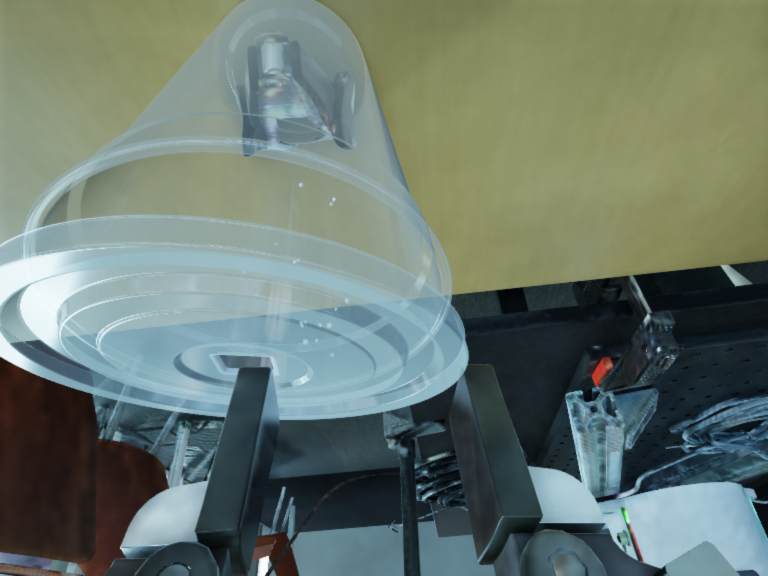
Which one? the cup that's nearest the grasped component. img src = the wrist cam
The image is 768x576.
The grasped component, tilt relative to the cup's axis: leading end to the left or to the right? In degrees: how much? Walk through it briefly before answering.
Leading end at (249, 349)
10 mm back along its center line: (242, 392)
If it were straight, that would be at (242, 389)
The difference has a component of 0.4 px to the left
At about 4.79 px/mm, that's 0.4 / 4.79 = 0.1 mm
Its rear end leans asin(0.1 / 10) = 1° that way, so its leading end points to the right
Final answer: right, 1°
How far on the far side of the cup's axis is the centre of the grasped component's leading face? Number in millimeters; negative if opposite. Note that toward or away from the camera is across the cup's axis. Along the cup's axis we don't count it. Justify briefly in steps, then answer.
Leading end at (249, 349), cup at (257, 313)
Gap along the axis ≈ 10.0 mm
Pushed straight on, it lands at (254, 313)
Its miss has a component of 0.8 px further from the camera
Scale that way ≈ 2.31 px/mm
Offset = 0.8 / 2.31 = 0.3 mm
Final answer: 0.3
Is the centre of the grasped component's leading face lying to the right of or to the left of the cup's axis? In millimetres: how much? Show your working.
Leading end at (249, 349), cup at (257, 313)
Gap along the axis ≈ 10.0 mm
Pushed straight on, it lands at (254, 313)
Its miss has a component of 2.6 px to the left
Scale that way ≈ 4.25 px/mm
Offset = 2.6 / 4.25 = 0.6 mm
Final answer: left, 0.6 mm
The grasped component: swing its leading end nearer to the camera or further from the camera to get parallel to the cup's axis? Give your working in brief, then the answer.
Leading end at (249, 349)
10 mm back along its center line: (242, 392)
If it were straight, that would be at (242, 389)
The difference has a component of 3.3 px further from the camera
At about 1.98 px/mm, that's 3.3 / 1.98 = 1.7 mm
Its rear end leans asin(1.7 / 10) = 10° that way, so its leading end points nearer to the camera
Final answer: further
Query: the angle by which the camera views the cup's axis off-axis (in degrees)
56°
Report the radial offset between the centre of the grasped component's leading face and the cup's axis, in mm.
0.7 mm
